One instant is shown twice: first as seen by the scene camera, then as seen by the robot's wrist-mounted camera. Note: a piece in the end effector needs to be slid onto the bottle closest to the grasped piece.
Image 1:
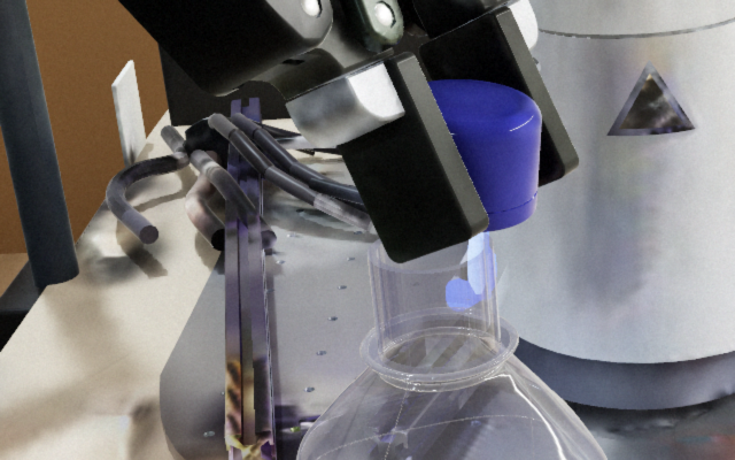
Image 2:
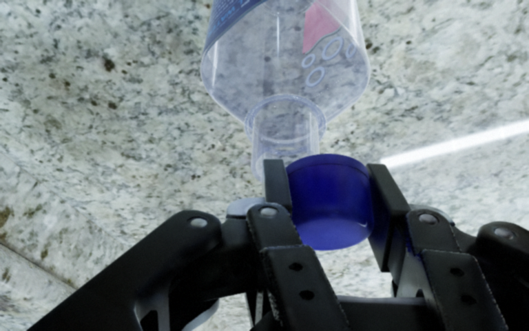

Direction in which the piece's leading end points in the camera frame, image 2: [0.00, -0.84, 0.55]
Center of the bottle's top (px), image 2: [285, 167]
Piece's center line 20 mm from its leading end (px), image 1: [465, 109]
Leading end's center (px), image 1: [459, 201]
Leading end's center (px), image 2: [323, 178]
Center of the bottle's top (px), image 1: [430, 248]
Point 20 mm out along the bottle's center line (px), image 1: [421, 153]
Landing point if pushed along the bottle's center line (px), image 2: [322, 167]
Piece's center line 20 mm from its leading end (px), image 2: [327, 229]

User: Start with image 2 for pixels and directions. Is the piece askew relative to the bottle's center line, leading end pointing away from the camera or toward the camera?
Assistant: Toward

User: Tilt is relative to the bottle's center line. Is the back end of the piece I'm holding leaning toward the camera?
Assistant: No.
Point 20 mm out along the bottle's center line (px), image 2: [285, 212]
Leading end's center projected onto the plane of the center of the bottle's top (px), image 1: [461, 223]

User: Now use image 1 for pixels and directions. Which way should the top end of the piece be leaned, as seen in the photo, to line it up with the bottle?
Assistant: Left

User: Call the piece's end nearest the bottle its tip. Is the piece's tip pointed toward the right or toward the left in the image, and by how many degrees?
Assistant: Toward the left, 7°
